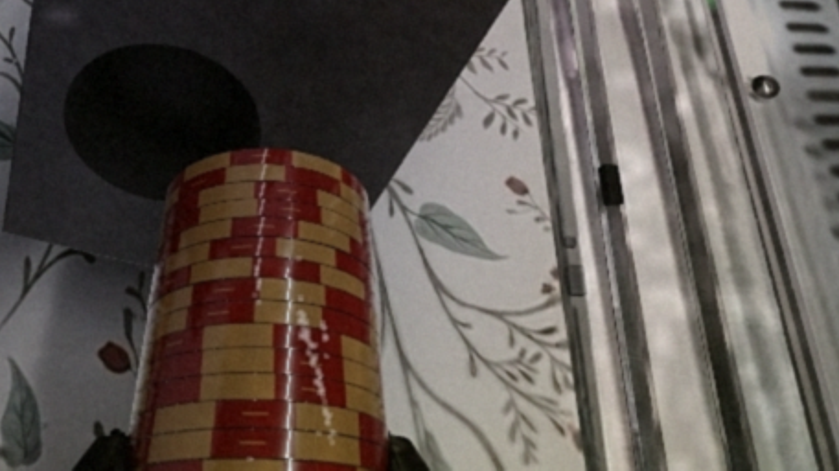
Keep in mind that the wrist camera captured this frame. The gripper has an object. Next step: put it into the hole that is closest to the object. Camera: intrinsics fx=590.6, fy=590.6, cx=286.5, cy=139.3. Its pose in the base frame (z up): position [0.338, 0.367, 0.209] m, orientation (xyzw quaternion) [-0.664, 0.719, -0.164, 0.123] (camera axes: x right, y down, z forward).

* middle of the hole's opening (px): (163, 130)
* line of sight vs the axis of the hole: 38°

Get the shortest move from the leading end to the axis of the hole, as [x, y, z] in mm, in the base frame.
[2.2, 24.4, -0.6]
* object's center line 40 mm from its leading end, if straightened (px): (262, 402)

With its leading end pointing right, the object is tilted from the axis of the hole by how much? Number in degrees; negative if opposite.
-2

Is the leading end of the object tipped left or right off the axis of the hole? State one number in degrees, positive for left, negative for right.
2

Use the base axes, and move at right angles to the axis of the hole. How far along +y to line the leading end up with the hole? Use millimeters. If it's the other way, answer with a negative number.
24
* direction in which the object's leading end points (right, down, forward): [0.01, -0.80, 0.60]
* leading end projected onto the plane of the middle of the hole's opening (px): (269, 131)
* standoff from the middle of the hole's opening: 25 mm
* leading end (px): (267, 207)

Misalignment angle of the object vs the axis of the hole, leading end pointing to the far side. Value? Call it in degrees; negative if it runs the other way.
-15

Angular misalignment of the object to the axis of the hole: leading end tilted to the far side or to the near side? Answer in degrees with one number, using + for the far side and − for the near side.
-15

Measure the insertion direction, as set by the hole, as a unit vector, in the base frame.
[0.87, -0.09, -0.48]
